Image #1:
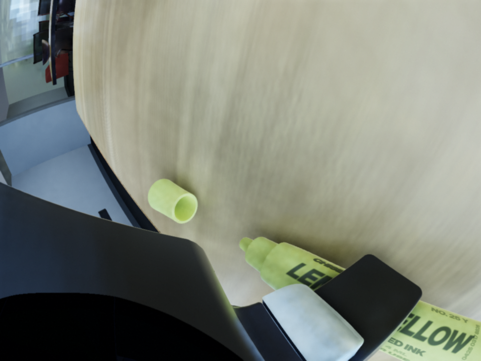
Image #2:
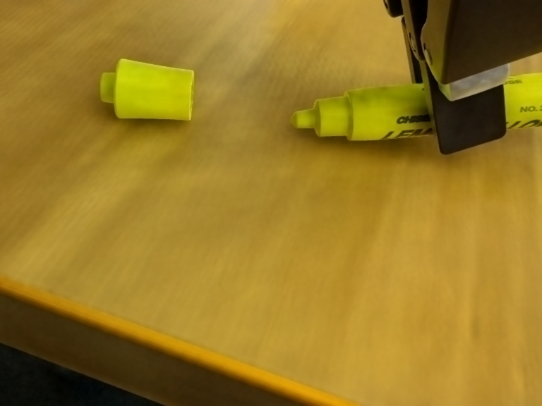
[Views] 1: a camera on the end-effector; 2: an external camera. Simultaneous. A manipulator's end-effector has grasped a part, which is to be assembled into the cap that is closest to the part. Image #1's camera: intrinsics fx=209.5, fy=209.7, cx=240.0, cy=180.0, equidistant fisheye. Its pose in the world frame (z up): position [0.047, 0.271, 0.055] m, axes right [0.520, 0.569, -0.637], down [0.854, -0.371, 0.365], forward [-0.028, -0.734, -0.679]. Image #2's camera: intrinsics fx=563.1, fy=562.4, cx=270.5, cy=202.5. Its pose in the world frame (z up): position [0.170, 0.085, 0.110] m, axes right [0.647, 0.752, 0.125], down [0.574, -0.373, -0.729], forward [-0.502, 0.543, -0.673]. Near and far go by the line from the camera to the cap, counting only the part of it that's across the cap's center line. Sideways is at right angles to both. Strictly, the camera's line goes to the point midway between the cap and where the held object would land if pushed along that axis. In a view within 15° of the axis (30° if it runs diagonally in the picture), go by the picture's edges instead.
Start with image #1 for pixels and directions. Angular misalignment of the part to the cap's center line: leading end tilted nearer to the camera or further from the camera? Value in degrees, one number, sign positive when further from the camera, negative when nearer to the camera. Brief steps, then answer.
If it were straight, the part would be seen about 61° from end-on
It's seen about 52° from end-on
Its rear end leans 61 - 52 = 9° nearer to the camera, so its leading end points further from the camera
Final answer: 9

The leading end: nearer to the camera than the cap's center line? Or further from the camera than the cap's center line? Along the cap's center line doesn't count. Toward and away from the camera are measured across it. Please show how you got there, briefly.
Image #1: leading end at (240, 240), cap at (185, 208)
Image #2: leading end at (289, 120), cap at (191, 95)
Let g be the gap along the axis, d the offset away from image #1's camera, and s the offset downward in image #1
s ≈ 0.6 mm
In image #1 it looks 26.2 mm out along the axis: 0.69 g + 0.72 d = 26.2
In image #2 it looks 32.2 mm out along the axis: 1.0 g - 0.02 d - 0.05 s = 32.2
Solving: g = 32.3 mm, d = 5.4 mm
Final answer: further

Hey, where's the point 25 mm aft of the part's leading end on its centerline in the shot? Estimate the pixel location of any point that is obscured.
(288, 269)

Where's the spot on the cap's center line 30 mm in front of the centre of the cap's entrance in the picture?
(231, 234)

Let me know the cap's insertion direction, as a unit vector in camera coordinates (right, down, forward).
[-0.77, -0.26, 0.58]

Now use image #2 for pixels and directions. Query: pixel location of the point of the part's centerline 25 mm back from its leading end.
(365, 114)

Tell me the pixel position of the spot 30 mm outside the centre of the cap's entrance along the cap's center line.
(283, 104)

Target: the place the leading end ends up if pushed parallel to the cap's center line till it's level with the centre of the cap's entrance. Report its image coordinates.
(190, 111)

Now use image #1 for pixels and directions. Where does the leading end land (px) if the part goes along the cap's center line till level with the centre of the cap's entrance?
(191, 213)

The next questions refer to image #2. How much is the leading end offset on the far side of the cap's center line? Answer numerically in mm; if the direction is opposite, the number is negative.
-2.2

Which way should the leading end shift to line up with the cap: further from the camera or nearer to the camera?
further
